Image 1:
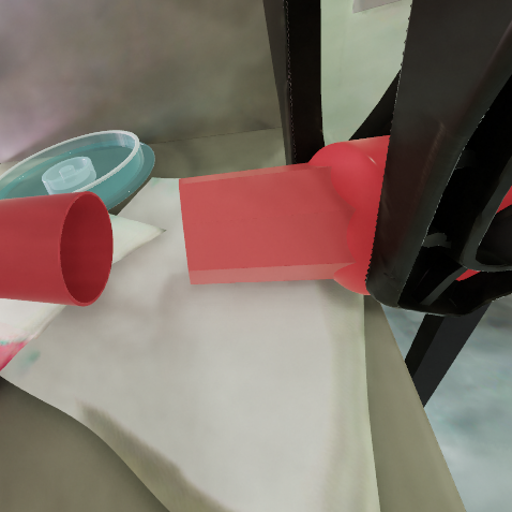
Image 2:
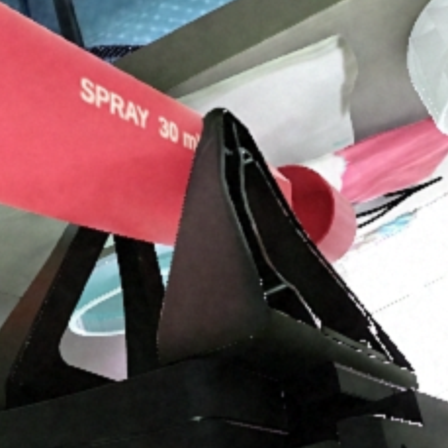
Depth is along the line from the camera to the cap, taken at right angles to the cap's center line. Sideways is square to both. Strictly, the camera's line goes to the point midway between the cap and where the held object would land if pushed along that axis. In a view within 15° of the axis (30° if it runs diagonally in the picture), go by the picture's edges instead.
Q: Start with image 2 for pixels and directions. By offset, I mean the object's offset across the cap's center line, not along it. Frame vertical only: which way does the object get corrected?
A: Toward the top
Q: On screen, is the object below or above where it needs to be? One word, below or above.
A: below
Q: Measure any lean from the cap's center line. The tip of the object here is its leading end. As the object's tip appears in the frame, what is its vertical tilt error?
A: Tip tilted up
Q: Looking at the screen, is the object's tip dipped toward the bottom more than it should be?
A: No
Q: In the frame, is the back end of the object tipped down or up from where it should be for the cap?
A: down
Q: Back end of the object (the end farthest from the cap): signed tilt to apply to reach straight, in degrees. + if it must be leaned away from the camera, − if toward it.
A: -6°
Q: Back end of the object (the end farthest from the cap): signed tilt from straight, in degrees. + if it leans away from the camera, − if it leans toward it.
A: 6°
